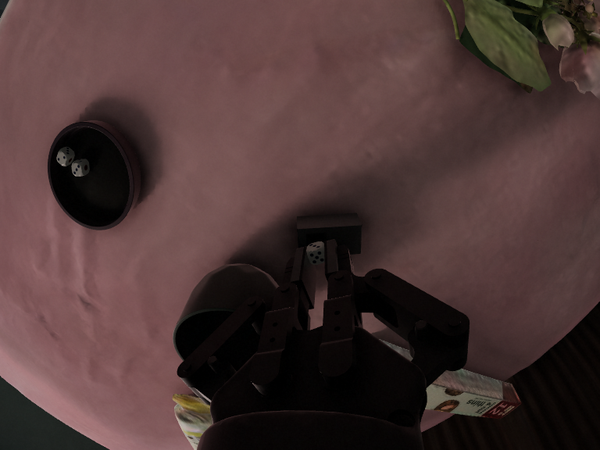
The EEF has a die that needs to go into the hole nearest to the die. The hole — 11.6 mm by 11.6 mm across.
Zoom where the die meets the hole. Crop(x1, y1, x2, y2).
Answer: crop(270, 190, 370, 290)
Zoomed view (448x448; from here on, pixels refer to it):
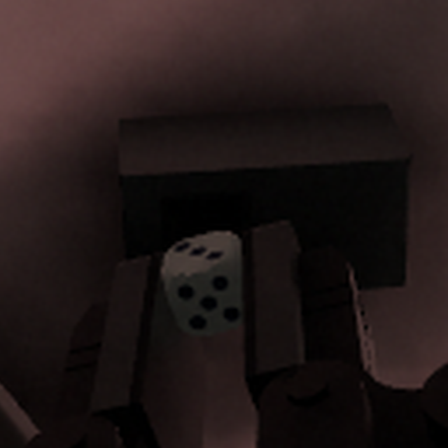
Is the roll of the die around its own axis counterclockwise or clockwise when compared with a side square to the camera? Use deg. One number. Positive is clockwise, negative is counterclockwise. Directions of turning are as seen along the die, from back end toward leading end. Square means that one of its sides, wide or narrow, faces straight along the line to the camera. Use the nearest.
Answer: -22
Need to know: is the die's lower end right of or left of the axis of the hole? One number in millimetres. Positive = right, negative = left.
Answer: 0
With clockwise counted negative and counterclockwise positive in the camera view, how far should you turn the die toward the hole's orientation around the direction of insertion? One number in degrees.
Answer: -17°
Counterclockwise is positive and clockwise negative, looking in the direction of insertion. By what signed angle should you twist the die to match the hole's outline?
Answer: -17°
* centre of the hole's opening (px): (207, 233)
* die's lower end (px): (211, 264)
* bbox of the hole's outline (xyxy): [167, 196, 247, 269]
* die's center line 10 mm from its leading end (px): (209, 300)
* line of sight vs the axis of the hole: 30°
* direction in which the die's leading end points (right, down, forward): [0.09, -0.42, 0.90]
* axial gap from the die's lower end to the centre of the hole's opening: 9 mm
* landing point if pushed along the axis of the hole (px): (207, 235)
